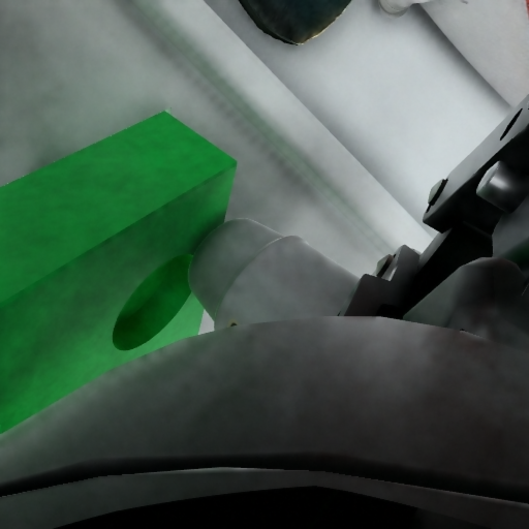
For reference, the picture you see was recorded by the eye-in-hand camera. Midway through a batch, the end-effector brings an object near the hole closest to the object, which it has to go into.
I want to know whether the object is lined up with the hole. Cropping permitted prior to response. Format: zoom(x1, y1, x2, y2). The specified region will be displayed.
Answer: zoom(40, 100, 370, 430)
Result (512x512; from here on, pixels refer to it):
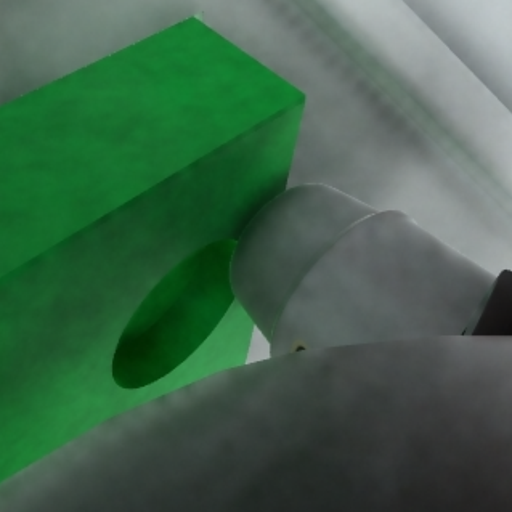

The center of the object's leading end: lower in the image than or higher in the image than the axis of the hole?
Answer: higher

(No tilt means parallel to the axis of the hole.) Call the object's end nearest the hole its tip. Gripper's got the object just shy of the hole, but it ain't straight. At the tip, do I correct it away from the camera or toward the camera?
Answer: Toward

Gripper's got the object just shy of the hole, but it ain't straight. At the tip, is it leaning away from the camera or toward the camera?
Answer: Away

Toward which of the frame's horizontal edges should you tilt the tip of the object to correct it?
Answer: Toward the bottom edge

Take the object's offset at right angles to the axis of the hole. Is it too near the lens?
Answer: No

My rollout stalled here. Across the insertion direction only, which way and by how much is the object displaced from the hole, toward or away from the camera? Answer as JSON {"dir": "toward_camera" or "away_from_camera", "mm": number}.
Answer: {"dir": "away_from_camera", "mm": 3.2}
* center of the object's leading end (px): (272, 233)
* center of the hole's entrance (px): (182, 315)
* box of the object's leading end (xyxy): [224, 179, 317, 284]
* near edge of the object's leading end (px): (250, 210)
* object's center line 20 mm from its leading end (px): (343, 292)
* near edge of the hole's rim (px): (147, 294)
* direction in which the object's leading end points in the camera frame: [-0.72, -0.58, 0.39]
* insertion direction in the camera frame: [-0.76, -0.57, 0.30]
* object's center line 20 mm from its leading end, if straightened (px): (348, 291)
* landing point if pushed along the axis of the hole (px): (263, 226)
